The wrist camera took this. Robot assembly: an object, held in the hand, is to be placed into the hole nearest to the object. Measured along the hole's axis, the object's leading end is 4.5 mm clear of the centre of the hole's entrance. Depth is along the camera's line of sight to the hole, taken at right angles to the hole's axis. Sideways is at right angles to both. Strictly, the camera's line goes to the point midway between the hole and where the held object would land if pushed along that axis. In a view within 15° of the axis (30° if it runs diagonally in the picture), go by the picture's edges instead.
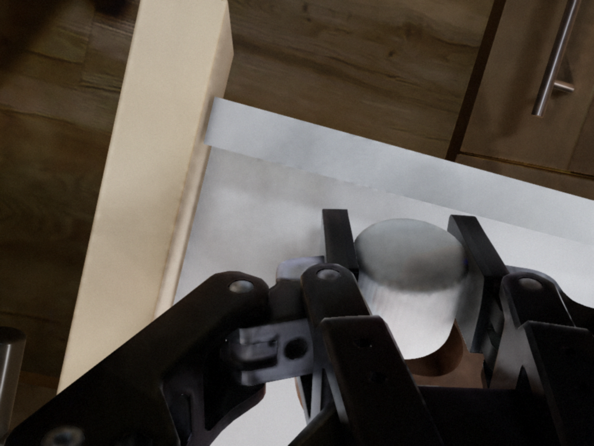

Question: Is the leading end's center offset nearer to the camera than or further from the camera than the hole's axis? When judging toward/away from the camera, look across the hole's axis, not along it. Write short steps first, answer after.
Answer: Leading end at [395, 315], hole at [410, 329]
Gap along the axis ≈ 4.5 mm
Pushed straight in, it lands at [389, 326]
Its miss has a component of 7.9 px nearer to the camera
Scale that way ≈ 2.28 px/mm
Offset = 7.9 / 2.28 = 3.5 mm
Answer: Nearer
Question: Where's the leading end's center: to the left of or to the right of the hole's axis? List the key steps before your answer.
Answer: Leading end at [395, 315], hole at [410, 329]
Gap along the axis ≈ 4.5 mm
Pushed straight in, it lands at [389, 326]
Its miss has a component of 20.1 px to the left
Scale that way ≈ 3.62 px/mm
Offset = 20.1 / 3.62 = 5.6 mm
Answer: Left
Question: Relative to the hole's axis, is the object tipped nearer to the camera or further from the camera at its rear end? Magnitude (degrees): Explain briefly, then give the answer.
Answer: If it were straight, the object would be seen about 51° from end-on
It's seen about 45° from end-on
Its rear end leans 51 - 45 = 6° nearer to the camera, so its leading end points further from the camera
Answer: 6 deg nearer
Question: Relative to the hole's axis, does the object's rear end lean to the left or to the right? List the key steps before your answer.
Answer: Leading end at [395, 315]
20 mm back along its center line: [405, 260]
If it were straight, that would be at [423, 262]
The difference has a component of 16.5 px to the left
At about 3.95 px/mm, that's 16.5 / 3.95 = 4.2 mm
Its rear end leans asin(4.2 / 20) = 12° that way, so its leading end points to the right
Answer: Left
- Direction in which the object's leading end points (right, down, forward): [-0.03, 0.80, 0.60]
